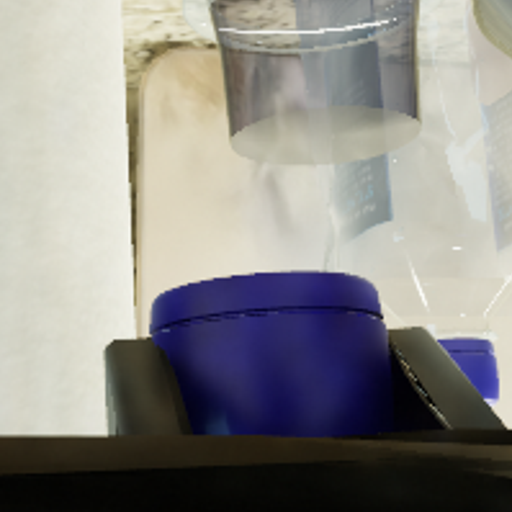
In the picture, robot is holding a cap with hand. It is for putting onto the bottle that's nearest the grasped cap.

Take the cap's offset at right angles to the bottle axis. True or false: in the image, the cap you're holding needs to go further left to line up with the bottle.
False

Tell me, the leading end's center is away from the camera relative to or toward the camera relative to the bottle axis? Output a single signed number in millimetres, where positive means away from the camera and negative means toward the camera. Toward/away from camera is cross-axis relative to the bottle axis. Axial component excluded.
12.1

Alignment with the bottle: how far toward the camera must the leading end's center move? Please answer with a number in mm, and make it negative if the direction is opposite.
12.1

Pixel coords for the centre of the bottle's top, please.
(324, 138)

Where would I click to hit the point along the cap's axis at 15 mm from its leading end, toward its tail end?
(272, 409)

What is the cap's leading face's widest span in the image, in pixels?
227 px

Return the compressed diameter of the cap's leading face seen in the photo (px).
41 px

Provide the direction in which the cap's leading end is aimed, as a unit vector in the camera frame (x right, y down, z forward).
[-0.05, -0.97, 0.24]

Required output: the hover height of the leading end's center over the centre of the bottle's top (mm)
16.5 mm

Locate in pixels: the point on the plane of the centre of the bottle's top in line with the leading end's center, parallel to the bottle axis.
(254, 172)
